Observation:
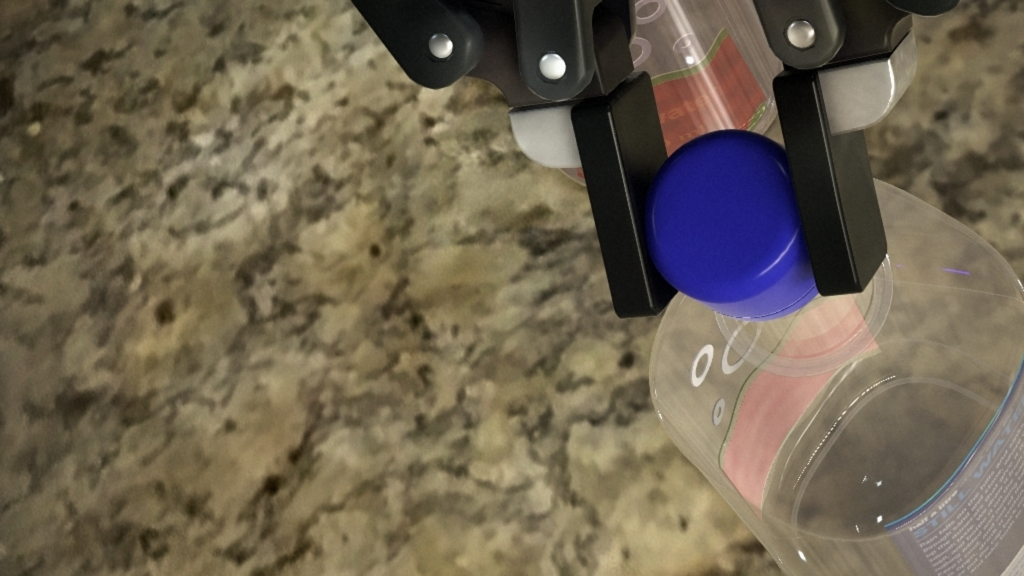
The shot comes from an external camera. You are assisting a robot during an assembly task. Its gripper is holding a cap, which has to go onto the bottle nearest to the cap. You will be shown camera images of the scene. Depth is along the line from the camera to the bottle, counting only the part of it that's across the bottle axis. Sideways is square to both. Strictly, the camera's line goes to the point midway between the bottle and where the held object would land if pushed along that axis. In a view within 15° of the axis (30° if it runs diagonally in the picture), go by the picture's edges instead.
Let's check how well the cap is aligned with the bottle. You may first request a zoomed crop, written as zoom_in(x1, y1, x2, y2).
zoom_in(590, 70, 910, 390)
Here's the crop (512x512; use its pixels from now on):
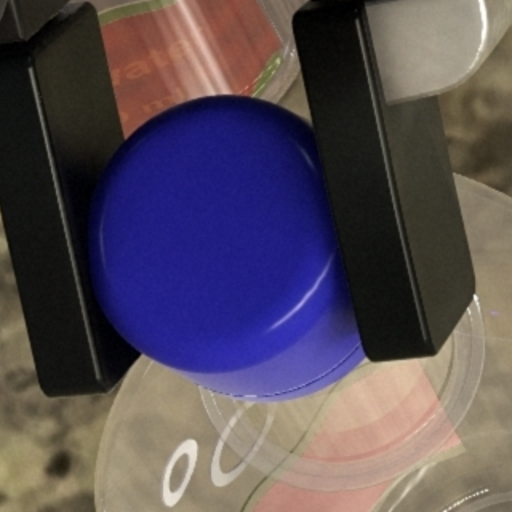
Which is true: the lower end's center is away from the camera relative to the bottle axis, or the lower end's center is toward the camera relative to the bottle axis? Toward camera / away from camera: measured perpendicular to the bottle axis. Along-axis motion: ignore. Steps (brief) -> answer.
Lower end at (272, 262), bottle at (301, 285)
Gap along the axis ≈ 3.1 mm
Pushed straight on, it lands at (278, 272)
Its miss has a component of 22.9 px away from the camera
Scale that way ≈ 8.7 px/mm
Offset = 22.9 / 8.7 = 2.6 mm
Answer: away
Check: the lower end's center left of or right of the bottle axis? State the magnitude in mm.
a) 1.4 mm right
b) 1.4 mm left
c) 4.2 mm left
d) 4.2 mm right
b
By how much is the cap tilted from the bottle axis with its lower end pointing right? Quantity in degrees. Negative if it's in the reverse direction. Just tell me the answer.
12
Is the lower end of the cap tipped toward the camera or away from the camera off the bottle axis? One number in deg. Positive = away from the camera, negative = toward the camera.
4
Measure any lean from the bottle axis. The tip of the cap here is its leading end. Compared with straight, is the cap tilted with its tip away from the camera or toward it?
It's tilted with its tip away from the camera.
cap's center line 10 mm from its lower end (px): (239, 245)
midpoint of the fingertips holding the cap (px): (258, 348)
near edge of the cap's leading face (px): (342, 378)
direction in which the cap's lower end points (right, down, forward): [0.42, 0.16, 0.89]
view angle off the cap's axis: 22°
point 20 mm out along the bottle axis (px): (263, 218)
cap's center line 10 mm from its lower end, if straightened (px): (253, 229)
